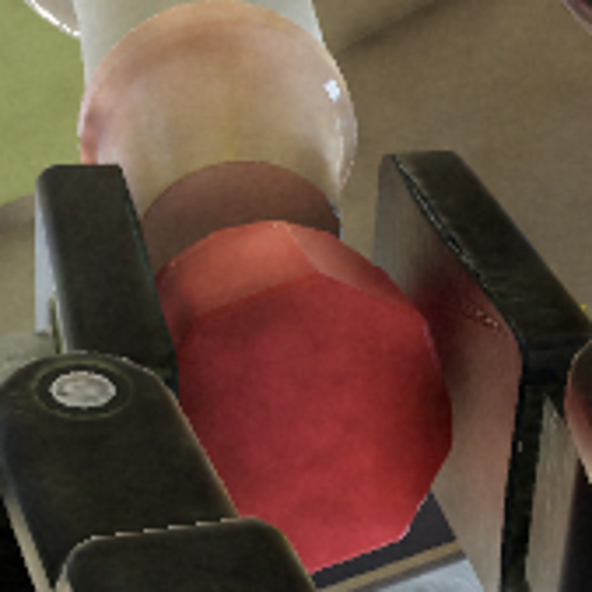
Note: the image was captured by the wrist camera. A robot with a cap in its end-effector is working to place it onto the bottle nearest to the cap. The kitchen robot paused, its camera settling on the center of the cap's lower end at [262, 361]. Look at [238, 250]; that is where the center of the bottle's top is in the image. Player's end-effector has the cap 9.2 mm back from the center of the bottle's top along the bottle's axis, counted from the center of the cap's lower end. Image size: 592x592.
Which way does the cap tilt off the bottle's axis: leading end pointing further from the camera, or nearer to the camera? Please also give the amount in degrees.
13° further
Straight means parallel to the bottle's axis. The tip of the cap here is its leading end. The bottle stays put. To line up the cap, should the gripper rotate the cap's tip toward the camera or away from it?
Rotate the tip 13° toward the camera.
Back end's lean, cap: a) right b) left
a
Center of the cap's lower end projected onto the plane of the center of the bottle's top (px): [250, 299]
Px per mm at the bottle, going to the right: 11.7
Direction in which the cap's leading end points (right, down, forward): [-0.07, -0.24, 0.97]
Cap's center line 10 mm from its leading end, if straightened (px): [276, 437]
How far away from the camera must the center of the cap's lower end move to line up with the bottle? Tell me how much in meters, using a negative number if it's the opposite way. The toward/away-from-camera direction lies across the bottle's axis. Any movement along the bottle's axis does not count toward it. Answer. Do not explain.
-0.0052
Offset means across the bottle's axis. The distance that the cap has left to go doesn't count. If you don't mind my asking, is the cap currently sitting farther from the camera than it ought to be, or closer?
farther
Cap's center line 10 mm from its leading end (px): [288, 408]
